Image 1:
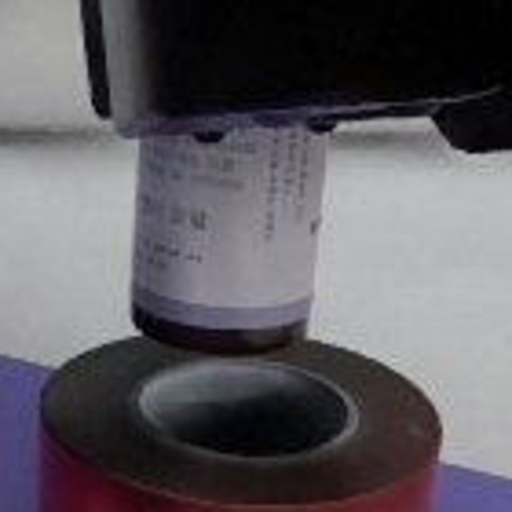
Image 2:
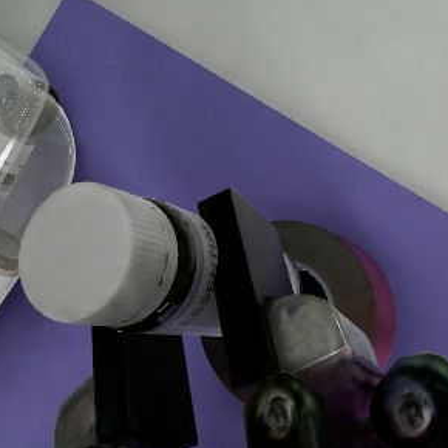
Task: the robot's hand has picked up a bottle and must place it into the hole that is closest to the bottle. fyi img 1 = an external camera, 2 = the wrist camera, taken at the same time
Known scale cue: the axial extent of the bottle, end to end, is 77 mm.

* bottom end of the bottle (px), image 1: (218, 328)
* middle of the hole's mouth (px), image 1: (246, 406)
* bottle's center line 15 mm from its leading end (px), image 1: (227, 216)
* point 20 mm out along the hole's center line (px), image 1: (258, 260)
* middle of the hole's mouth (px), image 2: (283, 316)
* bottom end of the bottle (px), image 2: (261, 290)
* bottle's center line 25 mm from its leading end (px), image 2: (220, 281)
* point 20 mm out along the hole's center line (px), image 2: (253, 317)
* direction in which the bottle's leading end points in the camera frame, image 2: [0.40, 0.27, 0.88]
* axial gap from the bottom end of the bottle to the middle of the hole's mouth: 8 mm
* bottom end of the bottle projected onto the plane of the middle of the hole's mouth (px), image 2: (273, 291)
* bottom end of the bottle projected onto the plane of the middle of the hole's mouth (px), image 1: (214, 385)
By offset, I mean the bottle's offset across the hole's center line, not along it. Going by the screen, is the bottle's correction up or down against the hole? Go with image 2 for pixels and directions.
The correction is down on the screen.
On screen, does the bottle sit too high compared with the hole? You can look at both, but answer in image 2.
Yes
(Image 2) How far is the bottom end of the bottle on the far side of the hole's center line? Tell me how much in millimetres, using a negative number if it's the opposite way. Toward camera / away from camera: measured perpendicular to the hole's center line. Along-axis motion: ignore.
3
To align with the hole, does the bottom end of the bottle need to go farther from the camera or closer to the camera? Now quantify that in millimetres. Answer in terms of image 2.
3 mm closer
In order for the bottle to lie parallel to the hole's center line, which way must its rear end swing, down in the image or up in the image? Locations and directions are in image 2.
down
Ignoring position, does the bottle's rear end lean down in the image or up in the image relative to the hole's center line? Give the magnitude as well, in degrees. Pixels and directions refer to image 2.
3.3° up
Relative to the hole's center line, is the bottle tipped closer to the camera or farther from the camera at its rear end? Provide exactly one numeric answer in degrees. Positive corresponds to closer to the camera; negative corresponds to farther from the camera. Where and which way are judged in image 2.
1.1
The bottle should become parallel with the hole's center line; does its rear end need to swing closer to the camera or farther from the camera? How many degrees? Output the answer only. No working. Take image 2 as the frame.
1.1° farther
